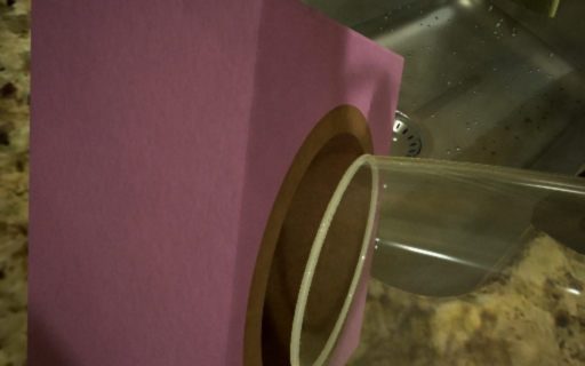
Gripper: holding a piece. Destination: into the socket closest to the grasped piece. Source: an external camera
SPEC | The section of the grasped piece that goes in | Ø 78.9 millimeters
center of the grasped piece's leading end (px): [337, 264]
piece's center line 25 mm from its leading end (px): [420, 291]
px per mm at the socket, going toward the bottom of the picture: 3.3
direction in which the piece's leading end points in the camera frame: [-0.91, -0.25, 0.34]
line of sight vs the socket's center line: 72°
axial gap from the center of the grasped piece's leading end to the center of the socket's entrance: 3.9 mm
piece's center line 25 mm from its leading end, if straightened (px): [421, 287]
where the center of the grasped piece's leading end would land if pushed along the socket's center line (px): [325, 261]
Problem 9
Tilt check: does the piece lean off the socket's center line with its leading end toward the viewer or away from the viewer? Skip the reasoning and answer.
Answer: toward
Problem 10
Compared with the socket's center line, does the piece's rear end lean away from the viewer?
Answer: yes
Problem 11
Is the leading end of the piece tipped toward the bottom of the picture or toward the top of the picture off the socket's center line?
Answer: up
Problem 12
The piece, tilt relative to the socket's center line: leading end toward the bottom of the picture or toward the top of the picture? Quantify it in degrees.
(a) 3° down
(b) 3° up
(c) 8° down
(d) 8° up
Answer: b
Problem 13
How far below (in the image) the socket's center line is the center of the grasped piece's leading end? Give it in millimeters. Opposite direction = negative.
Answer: -0.2
